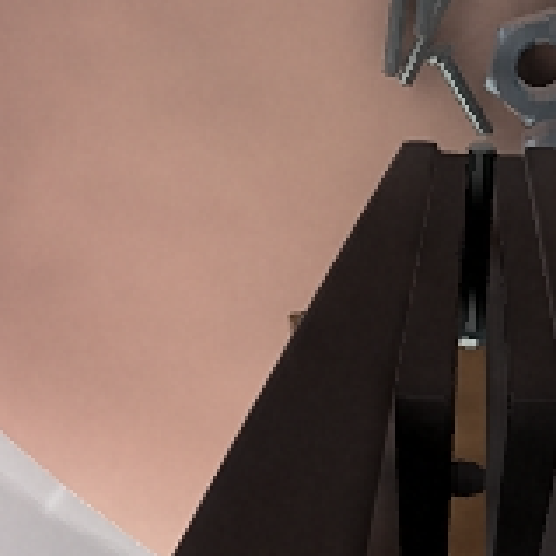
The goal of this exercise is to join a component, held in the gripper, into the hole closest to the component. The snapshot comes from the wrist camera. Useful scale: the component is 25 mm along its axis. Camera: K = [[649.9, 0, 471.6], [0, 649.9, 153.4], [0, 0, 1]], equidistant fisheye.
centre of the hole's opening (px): (462, 478)
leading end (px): (471, 342)
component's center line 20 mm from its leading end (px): (479, 186)
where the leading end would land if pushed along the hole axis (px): (464, 467)
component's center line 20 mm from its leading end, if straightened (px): (479, 188)
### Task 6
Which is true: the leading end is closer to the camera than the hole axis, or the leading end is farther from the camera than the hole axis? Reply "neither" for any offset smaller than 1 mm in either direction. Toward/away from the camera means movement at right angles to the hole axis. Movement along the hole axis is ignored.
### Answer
farther
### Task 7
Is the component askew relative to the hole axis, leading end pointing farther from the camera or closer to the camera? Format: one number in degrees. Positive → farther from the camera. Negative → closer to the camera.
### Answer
-1
